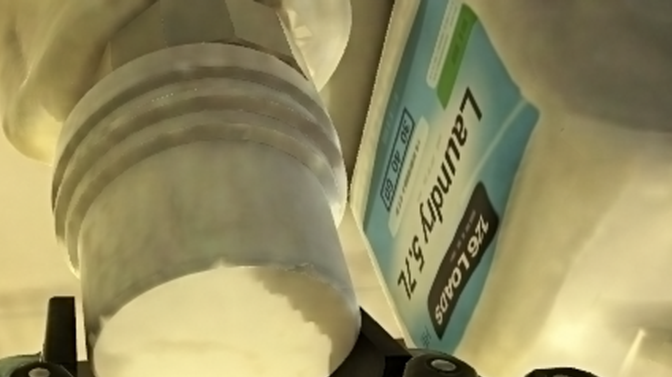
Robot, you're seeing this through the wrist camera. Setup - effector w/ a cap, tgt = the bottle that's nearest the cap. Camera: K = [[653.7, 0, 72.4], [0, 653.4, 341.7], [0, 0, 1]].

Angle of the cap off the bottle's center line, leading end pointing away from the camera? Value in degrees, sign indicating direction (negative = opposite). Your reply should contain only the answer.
0
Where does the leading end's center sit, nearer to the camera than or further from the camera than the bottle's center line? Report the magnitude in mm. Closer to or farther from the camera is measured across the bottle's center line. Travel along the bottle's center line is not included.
3 mm nearer
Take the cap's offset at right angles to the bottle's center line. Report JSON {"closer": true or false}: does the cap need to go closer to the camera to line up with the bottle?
{"closer": false}
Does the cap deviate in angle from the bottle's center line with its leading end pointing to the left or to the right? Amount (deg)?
1° right
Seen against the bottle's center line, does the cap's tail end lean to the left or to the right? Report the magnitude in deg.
1° left
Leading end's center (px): (188, 168)
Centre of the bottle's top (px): (204, 148)
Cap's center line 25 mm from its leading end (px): (199, 232)
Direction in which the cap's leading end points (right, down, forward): [-0.01, -0.80, 0.60]
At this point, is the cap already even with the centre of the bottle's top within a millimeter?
No
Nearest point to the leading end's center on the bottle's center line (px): (209, 173)
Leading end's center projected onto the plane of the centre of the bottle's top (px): (183, 143)
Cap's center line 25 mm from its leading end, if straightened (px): (200, 232)
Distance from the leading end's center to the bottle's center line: 6 mm
